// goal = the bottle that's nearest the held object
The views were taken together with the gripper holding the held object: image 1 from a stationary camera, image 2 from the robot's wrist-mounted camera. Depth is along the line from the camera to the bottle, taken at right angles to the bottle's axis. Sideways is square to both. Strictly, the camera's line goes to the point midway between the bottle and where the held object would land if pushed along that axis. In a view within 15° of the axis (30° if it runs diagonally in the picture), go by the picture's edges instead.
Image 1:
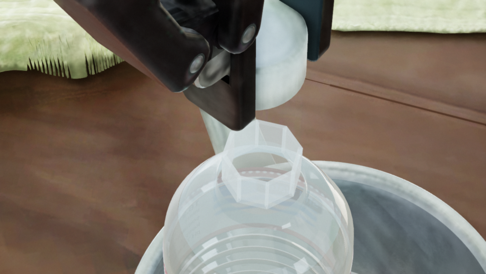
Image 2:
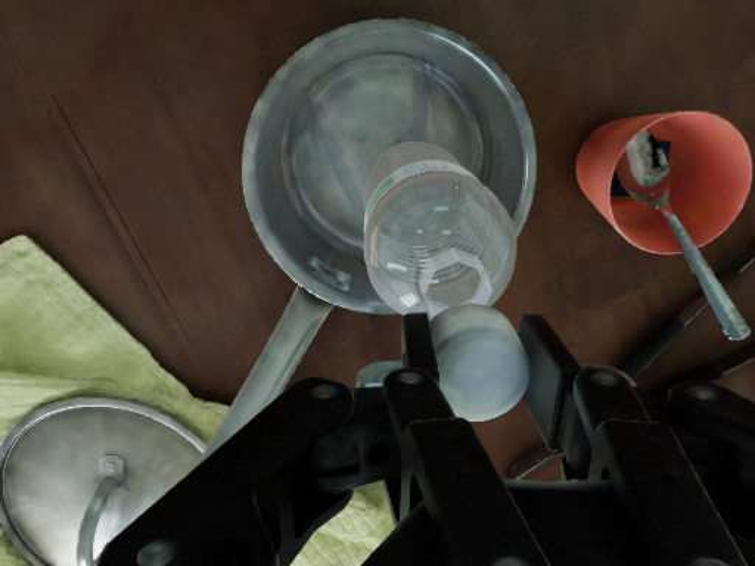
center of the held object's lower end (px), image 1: [253, 69]
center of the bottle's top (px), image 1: [262, 151]
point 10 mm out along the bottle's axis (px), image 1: [263, 132]
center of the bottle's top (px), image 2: [457, 291]
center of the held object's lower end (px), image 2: [467, 349]
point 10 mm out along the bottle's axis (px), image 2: [461, 302]
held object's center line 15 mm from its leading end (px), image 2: [476, 374]
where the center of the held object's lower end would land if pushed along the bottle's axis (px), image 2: [451, 307]
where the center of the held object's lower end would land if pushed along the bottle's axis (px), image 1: [251, 138]
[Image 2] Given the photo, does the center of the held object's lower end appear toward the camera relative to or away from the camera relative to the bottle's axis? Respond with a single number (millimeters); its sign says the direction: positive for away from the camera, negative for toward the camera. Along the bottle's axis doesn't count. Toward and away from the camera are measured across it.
5
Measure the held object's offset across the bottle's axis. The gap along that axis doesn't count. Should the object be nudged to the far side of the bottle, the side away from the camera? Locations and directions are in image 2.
No
